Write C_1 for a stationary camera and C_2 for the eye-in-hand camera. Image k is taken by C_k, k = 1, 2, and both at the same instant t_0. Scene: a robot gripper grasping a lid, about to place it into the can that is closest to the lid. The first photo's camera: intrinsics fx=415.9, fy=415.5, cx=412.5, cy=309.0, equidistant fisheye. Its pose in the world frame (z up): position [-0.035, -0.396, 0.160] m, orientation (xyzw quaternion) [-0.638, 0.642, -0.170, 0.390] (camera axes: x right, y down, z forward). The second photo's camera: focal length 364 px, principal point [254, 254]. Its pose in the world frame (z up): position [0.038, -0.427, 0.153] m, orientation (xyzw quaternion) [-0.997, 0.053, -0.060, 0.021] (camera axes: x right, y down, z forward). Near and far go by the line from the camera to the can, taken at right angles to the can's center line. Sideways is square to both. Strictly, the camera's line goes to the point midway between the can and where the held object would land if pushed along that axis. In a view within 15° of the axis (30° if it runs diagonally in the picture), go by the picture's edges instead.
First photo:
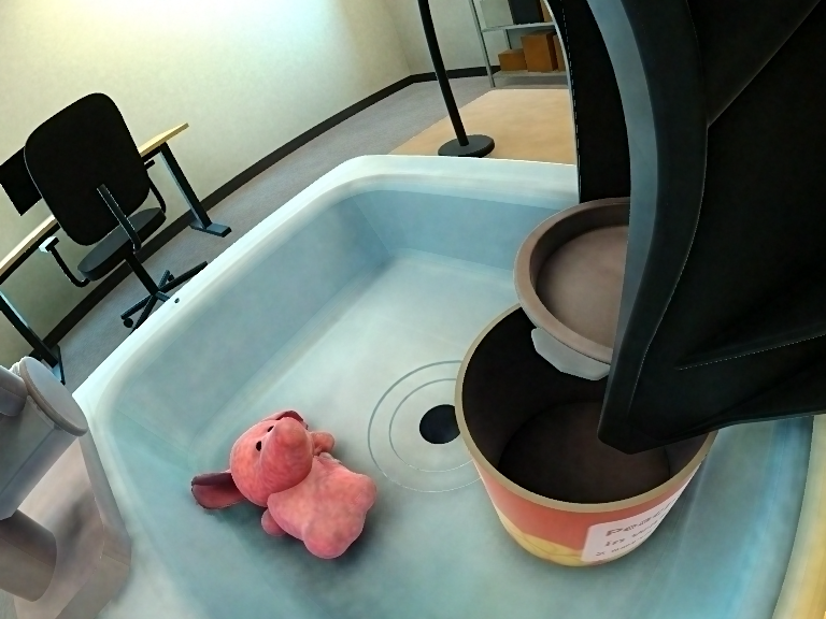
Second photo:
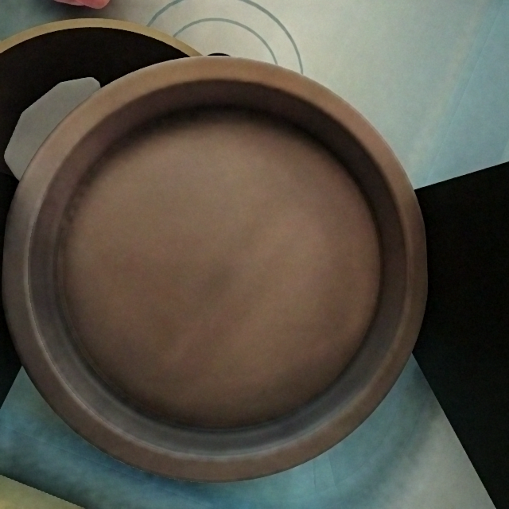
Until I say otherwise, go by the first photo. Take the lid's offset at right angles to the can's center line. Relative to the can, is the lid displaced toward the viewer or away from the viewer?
Away from the viewer
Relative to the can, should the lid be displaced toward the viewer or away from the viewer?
Toward the viewer
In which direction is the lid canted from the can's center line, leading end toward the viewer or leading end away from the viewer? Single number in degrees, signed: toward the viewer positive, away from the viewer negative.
2
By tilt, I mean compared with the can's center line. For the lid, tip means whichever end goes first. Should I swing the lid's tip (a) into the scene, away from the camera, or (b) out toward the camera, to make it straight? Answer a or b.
a
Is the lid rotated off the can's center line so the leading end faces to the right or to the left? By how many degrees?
2 degrees left
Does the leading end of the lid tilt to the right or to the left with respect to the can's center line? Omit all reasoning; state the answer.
left
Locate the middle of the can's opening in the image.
[590, 378]
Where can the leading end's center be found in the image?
[645, 289]
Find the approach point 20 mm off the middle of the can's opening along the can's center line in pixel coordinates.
[593, 313]
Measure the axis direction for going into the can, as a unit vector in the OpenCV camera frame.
[0.28, 0.72, 0.64]
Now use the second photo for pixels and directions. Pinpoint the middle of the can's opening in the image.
[102, 182]
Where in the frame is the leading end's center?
[228, 267]
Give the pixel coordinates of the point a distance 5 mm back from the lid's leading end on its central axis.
[230, 267]
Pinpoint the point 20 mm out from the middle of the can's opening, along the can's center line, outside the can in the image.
[57, 144]
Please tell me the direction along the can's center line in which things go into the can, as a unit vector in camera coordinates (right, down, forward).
[-0.12, 0.05, 0.99]
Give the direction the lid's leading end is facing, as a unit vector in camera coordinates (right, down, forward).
[-0.14, 0.01, 0.99]
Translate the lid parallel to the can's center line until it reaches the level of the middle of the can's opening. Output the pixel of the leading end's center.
[227, 267]
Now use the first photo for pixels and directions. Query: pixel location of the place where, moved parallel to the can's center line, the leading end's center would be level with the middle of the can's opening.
[643, 303]
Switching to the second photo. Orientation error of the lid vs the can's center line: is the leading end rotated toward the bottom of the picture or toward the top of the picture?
up
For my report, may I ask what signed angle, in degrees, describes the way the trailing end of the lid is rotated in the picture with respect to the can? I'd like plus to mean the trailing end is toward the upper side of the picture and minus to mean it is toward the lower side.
-2°
